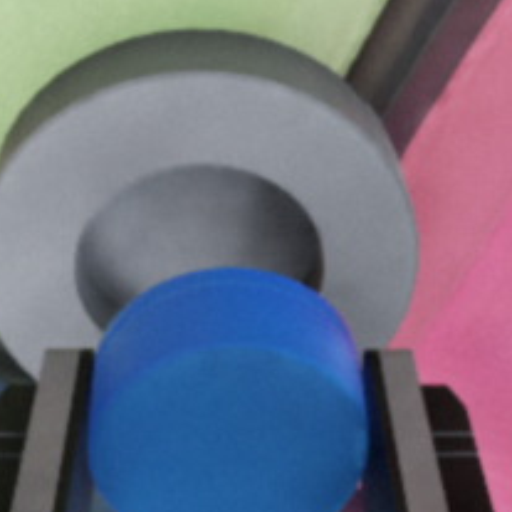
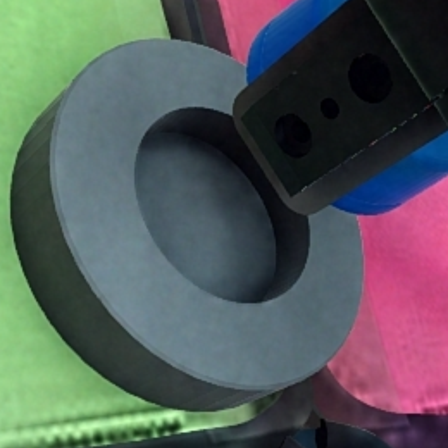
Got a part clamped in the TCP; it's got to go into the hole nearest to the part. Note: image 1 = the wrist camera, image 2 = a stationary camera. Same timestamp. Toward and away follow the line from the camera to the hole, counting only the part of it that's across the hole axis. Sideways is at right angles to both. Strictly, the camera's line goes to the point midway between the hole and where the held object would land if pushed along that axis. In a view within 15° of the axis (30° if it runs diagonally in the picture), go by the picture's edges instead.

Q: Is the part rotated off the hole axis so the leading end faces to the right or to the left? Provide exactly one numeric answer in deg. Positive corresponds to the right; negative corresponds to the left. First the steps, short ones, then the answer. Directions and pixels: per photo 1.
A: Leading end at (227, 373)
10 mm back along its center line: (228, 417)
If it were straight, that would be at (229, 417)
The difference has a component of 0.4 px to the left
At about 6.9 px/mm, that's 0.4 / 6.9 = 0.1 mm
Its tail end leans asin(0.1 / 10) = 1° that way, so its leading end points to the right
So: 1
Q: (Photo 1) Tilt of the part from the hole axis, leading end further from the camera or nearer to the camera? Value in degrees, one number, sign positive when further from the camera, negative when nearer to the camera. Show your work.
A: If it were straight, the part would be seen about 39° from end-on
It's seen about 39° from end-on
Its tail end leans 39 - 39 = 0°
So: 0
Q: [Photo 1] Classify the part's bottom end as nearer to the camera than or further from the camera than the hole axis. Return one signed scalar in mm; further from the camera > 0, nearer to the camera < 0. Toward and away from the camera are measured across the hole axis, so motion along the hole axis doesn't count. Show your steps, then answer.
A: Photo 1: leading end at (227, 373), hole at (200, 271)
Photo 2: leading end at (332, 116), hole at (228, 202)
Let g be the gap along the axis, d the offset away from photo 1's camera, and s the offset to the right in photo 1
s ≈ 4.0 mm
In photo 1 it looks 15.5 mm out along the axis: 0.57 g + 0.82 d - 0.01 s = 15.5
In photo 2 it looks 24.4 mm out along the axis: 0.71 g - 0.02 d + 0.7 s = 24.4
Solving: g = 30.4 mm, d = -2.2 mm
So: -2.2
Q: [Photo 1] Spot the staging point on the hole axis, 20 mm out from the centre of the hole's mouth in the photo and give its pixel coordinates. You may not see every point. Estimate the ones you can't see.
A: (201, 343)
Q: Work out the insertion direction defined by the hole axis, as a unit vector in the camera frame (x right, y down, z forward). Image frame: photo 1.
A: [-0.08, -0.51, 0.86]
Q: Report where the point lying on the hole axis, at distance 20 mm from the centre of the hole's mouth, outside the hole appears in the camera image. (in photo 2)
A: (291, 158)
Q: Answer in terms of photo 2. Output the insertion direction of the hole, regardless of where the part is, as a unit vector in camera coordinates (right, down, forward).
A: [-0.63, 0.40, 0.67]
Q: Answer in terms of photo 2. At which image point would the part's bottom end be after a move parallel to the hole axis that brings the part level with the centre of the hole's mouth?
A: (233, 186)
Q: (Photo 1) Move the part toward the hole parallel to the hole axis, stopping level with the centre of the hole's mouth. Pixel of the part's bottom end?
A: (223, 260)
